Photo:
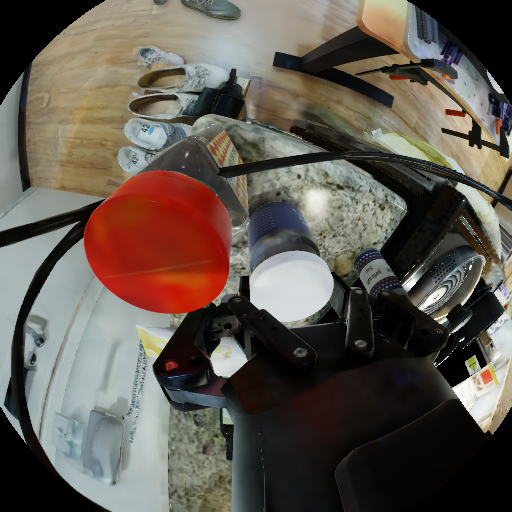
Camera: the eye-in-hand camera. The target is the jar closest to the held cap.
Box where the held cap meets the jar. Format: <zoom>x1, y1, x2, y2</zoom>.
<zoom>220, 210, 350, 340</zoom>
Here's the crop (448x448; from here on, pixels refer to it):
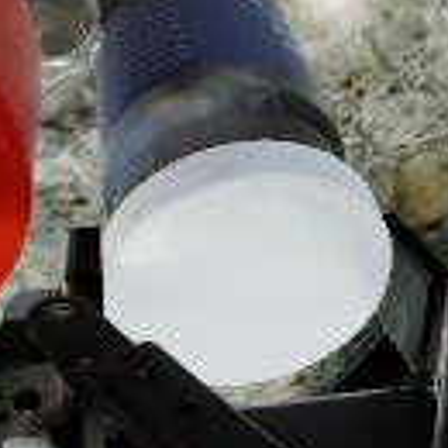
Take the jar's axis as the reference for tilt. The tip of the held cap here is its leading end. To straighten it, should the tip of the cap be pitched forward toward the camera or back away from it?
The tip should be pitched forward toward the camera.
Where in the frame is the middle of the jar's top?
(236,232)
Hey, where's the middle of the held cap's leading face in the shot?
(241,260)
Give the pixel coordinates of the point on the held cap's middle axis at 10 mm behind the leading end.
(249,292)
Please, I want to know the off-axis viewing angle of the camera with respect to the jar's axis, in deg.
49
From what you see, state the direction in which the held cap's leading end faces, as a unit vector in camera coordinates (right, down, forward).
[-0.03, -0.57, 0.82]
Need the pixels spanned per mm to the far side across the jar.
2.7
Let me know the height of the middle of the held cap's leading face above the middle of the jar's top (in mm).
11.8
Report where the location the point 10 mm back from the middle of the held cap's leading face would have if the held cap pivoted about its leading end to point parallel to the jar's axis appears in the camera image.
(250,295)
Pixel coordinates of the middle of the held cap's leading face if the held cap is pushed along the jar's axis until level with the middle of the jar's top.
(232,223)
